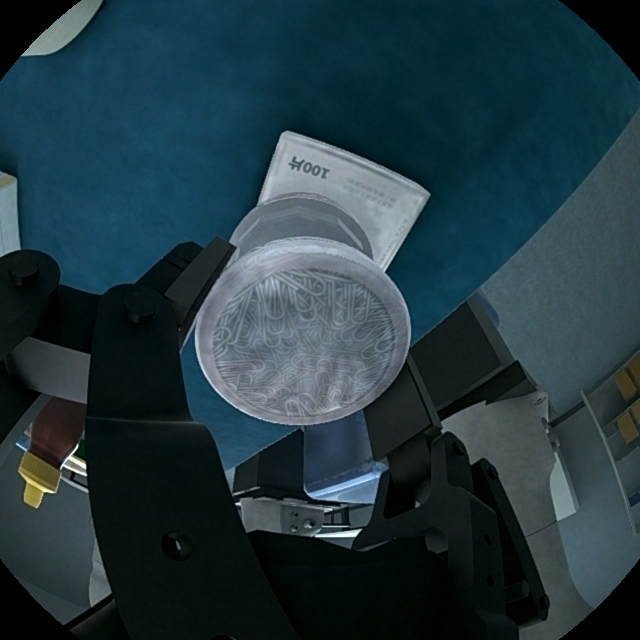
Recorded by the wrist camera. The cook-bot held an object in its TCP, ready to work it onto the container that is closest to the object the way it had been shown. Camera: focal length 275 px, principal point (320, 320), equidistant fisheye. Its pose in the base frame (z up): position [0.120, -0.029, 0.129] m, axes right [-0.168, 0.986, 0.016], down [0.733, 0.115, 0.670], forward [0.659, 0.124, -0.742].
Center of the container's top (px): (298, 280)
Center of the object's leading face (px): (303, 337)
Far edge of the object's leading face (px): (300, 406)
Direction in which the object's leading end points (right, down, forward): [-0.11, -0.50, 0.86]
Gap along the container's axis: 31.0 mm
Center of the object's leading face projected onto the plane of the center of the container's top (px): (305, 280)

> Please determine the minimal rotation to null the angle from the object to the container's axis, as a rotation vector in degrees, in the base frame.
[3, 13, 0]

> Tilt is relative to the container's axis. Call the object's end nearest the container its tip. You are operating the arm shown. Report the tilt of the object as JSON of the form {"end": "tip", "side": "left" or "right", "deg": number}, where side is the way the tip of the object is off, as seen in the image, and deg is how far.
{"end": "tip", "side": "left", "deg": 4.2}

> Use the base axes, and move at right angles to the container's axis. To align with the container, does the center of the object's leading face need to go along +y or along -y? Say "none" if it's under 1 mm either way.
-y

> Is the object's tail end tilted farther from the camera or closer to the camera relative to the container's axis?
Closer

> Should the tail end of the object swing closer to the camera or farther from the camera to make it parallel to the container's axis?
Farther

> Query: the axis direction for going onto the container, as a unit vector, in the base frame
[0.00, 0.00, -1.00]

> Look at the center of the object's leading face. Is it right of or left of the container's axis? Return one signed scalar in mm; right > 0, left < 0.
+3.0

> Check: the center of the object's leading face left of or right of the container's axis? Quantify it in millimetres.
Right, 3.0 mm

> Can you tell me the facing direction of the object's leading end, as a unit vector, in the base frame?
[0.22, -0.06, -0.97]
